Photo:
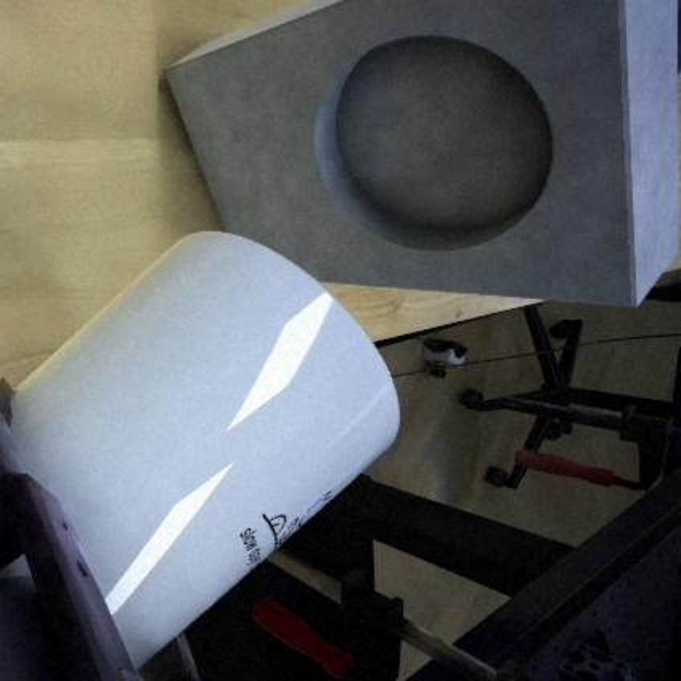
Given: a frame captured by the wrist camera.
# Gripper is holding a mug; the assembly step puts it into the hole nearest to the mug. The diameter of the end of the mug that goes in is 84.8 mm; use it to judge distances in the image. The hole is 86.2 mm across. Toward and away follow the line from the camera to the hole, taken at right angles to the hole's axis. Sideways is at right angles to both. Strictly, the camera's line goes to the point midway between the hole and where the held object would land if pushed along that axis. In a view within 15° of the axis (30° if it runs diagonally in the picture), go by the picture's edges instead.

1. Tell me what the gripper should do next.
Tilt the mug's rear end 5 deg nearer to the camera, pivoting on its leading end. Shift the mug 14.1 mm toward the top of the picture and 7.3 mm further from the camera. Then slide it straight in.
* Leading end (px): (267, 347)
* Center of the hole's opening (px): (415, 154)
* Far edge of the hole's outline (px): (350, 218)
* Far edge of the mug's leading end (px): (224, 381)
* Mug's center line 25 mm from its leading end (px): (209, 399)
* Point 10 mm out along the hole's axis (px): (401, 167)
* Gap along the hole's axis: 111.9 mm
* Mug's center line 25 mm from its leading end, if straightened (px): (213, 398)
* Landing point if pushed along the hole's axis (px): (459, 166)
